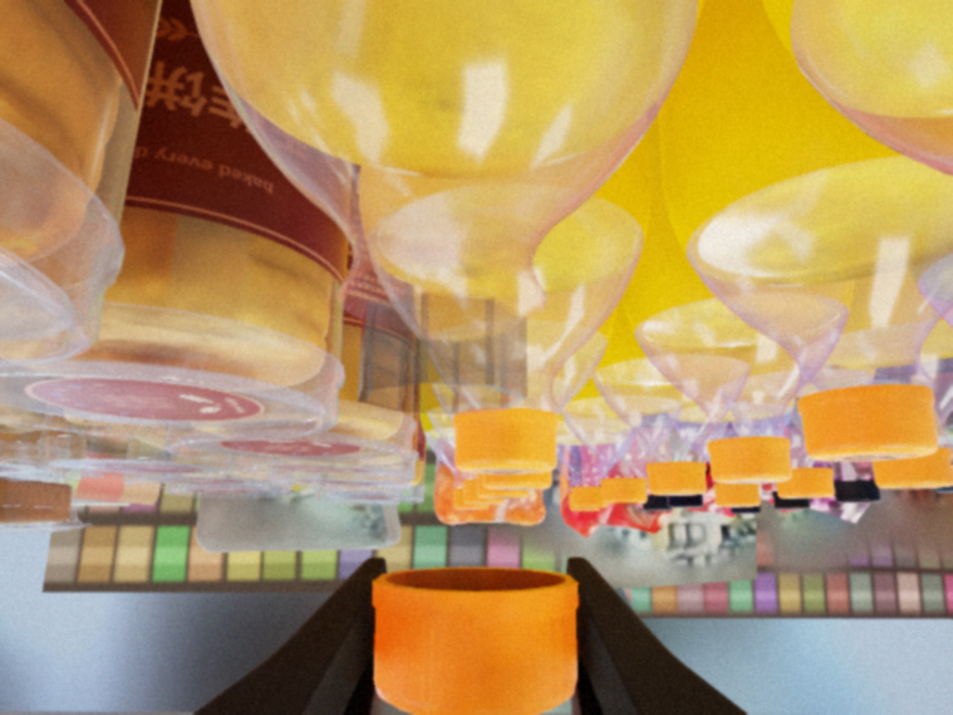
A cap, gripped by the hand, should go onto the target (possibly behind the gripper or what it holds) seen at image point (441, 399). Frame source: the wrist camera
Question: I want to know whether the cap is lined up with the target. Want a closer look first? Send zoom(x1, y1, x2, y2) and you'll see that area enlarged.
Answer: zoom(180, 165, 730, 715)
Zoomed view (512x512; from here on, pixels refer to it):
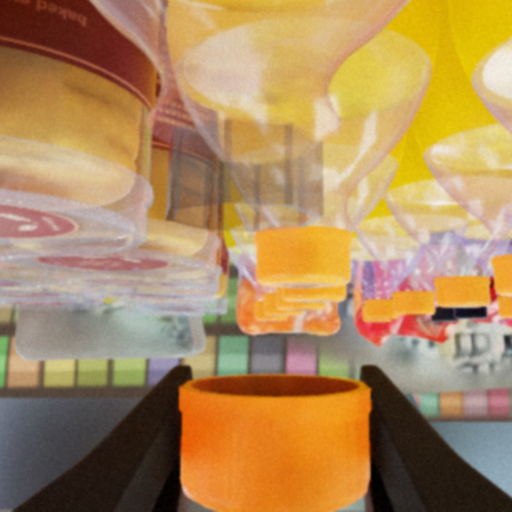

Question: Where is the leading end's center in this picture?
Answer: x=275, y=384

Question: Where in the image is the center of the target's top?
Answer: x=243, y=218

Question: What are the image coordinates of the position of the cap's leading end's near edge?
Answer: x=278, y=398

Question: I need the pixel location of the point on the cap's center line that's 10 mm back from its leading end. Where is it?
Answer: x=275, y=449

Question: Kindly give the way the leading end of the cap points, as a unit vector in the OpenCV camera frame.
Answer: [0.00, -0.98, 0.20]

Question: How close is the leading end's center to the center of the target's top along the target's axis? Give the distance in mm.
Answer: 26.4 mm

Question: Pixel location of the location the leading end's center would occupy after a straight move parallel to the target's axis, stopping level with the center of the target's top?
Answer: x=276, y=227

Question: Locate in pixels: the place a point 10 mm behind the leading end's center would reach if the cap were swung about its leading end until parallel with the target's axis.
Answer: x=275, y=449

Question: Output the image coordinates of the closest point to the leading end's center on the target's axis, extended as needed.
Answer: x=239, y=388

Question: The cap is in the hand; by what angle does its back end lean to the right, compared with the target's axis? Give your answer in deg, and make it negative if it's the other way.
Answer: 0

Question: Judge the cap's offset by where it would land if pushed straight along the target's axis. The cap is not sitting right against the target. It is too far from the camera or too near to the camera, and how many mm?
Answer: Too far from the camera, by 8.3 mm.

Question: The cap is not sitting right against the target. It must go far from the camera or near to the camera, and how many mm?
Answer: Near to the camera, by 8.3 mm.

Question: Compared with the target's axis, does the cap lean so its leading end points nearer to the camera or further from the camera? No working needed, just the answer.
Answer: nearer
